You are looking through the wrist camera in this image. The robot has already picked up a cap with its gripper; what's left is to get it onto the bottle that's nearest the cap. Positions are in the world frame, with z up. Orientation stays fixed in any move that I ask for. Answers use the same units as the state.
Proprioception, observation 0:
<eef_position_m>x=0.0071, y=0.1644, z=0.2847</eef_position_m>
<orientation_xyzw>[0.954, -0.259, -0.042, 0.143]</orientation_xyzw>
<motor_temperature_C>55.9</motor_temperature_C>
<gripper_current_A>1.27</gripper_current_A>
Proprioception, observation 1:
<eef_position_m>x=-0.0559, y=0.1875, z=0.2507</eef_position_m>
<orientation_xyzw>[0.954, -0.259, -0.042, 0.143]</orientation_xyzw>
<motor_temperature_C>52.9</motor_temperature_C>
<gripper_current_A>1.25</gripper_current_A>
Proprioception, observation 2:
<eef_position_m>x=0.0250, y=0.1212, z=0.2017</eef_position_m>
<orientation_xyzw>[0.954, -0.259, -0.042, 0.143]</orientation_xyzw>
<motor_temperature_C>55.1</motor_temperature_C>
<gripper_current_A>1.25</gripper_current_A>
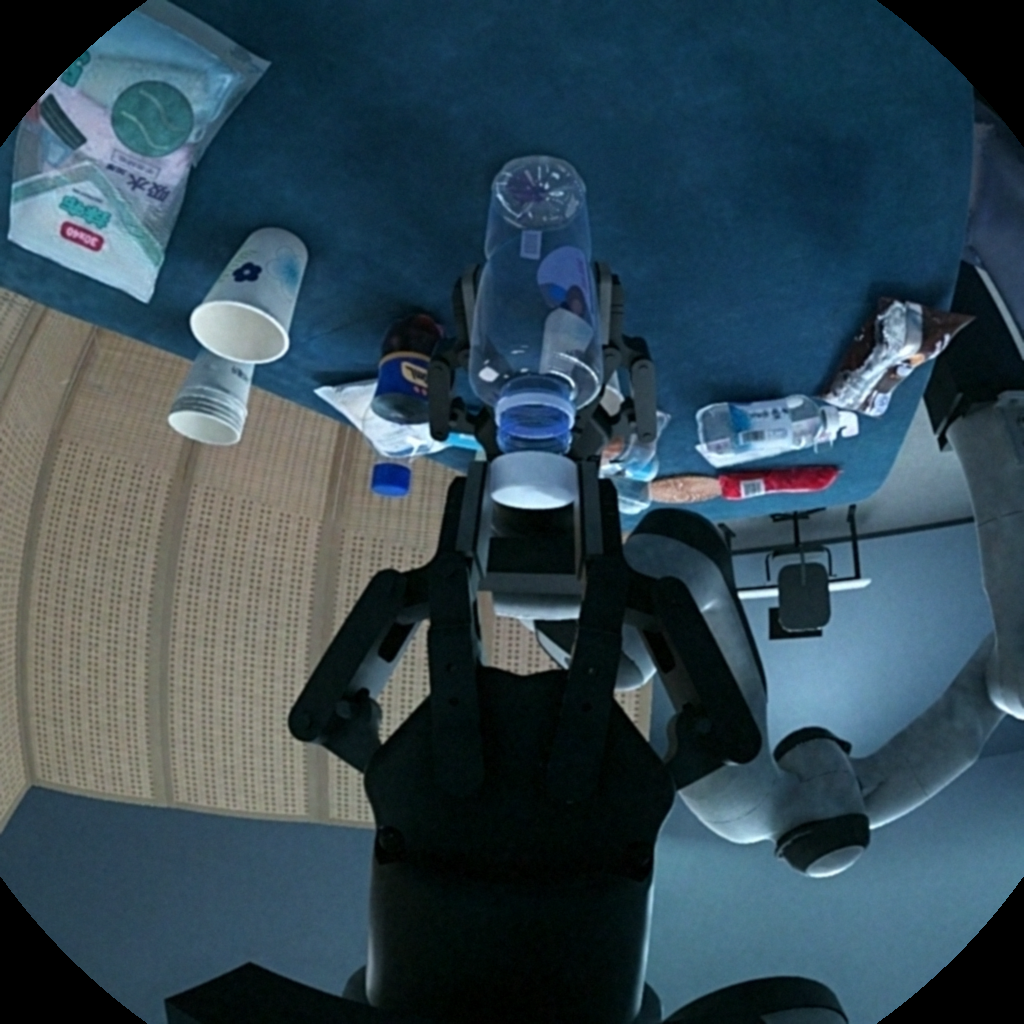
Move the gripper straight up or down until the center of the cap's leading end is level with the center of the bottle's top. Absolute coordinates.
x=0.0250, y=0.1212, z=0.1911
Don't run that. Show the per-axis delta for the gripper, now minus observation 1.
x=0.0809, y=-0.0663, z=-0.0490
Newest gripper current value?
1.25 A
